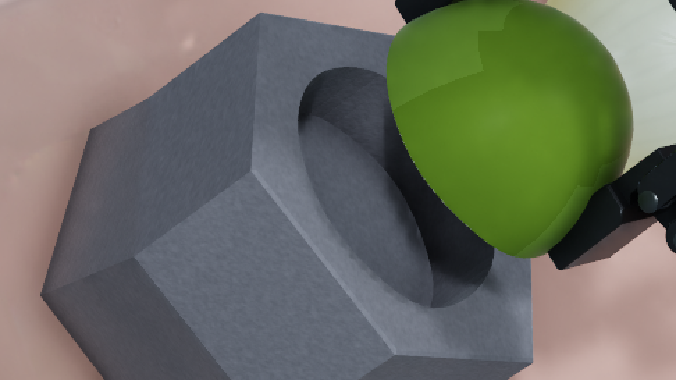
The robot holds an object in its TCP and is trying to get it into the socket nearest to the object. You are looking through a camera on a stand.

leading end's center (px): [486, 137]
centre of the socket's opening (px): [399, 186]
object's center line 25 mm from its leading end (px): [580, 71]
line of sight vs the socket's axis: 59 degrees
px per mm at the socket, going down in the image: 5.1
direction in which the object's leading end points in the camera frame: [-0.69, 0.50, 0.52]
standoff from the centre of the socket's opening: 24.3 mm
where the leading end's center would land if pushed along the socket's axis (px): [398, 200]
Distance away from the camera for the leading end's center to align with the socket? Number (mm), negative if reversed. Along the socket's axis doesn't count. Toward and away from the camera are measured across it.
+3.4
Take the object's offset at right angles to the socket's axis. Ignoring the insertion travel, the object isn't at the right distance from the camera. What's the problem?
It's too close to the camera.
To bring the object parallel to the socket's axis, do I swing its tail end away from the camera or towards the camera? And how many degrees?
away, 1 degree
